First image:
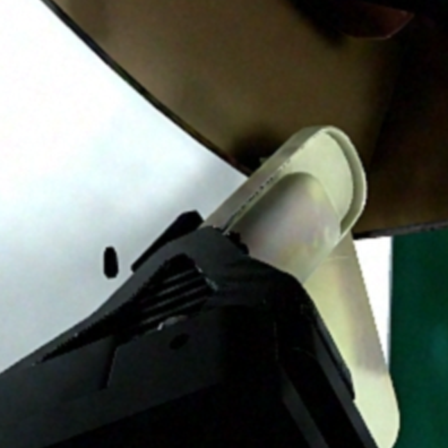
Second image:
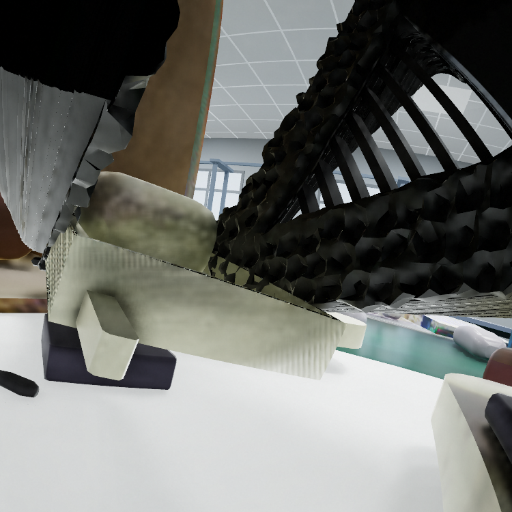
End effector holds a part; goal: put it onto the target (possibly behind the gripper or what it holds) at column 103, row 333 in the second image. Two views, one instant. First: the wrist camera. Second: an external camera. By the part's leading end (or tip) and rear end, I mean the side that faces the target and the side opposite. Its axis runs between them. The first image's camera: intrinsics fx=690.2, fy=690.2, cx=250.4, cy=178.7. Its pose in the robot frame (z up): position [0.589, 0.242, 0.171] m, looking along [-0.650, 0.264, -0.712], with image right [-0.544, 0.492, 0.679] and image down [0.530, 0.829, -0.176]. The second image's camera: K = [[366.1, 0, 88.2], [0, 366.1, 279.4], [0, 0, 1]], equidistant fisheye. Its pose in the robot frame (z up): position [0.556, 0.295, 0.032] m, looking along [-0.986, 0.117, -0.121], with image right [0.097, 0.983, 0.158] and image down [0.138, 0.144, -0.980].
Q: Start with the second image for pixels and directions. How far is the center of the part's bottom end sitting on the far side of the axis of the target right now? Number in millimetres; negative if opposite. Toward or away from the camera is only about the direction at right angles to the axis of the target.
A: -0.1

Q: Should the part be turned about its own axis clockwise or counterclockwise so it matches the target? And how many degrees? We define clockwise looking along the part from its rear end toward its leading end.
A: clockwise, 1°

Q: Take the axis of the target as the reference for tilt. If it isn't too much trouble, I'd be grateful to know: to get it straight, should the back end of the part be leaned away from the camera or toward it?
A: Away

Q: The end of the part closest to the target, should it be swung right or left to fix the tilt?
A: It should be swung right.

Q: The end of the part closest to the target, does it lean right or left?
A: It leans left.
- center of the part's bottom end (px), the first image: (233, 266)
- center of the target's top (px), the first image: (194, 269)
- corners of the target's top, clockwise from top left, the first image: (197, 207), (242, 272), (192, 334), (141, 265)
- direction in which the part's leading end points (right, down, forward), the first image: [-0.66, -0.01, 0.75]
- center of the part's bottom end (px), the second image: (120, 256)
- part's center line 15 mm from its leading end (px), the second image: (143, 189)
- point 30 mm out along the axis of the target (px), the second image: (126, 195)
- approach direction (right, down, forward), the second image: [-0.16, 0.98, 0.12]
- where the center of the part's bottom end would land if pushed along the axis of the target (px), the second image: (106, 333)
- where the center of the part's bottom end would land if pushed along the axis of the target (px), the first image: (195, 271)

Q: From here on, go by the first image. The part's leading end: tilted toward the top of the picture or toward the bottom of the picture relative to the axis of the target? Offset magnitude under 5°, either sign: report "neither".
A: up

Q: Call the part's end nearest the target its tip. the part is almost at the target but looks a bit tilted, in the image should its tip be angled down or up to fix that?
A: its tip should be angled down.
